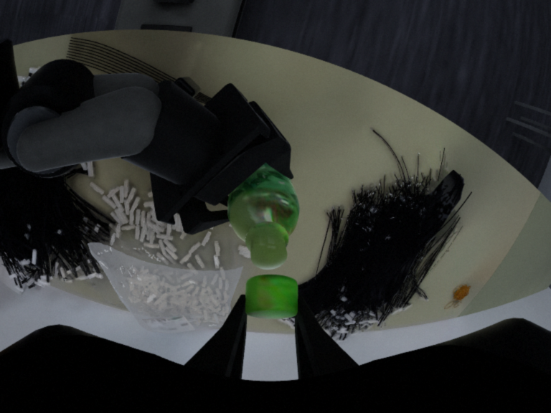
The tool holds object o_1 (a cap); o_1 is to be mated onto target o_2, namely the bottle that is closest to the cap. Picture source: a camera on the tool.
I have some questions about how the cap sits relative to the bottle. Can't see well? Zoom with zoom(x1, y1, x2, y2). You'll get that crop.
zoom(220, 200, 340, 320)
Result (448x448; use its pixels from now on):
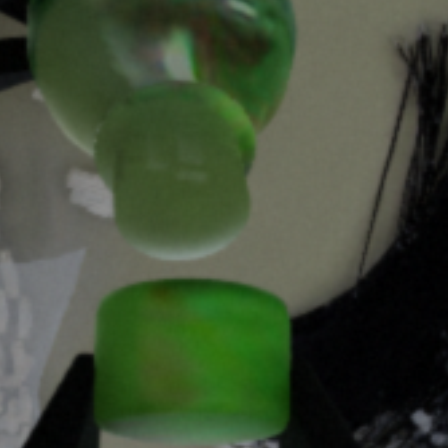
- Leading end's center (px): (192, 312)
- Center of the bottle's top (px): (182, 211)
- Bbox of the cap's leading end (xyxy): [96, 277, 289, 340]
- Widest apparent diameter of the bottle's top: 137 px
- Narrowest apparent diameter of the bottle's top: 102 px
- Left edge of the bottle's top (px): (113, 218)
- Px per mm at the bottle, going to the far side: 4.2
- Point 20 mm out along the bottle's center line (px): (191, 293)
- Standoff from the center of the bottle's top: 0.0237 m
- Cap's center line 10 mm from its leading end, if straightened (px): (198, 361)
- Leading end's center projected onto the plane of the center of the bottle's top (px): (181, 213)
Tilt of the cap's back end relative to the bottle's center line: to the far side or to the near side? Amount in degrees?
23° to the far side
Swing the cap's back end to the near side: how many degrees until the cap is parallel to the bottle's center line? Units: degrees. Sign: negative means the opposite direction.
23
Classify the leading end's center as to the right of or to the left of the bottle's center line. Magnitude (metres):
0.0002 m left
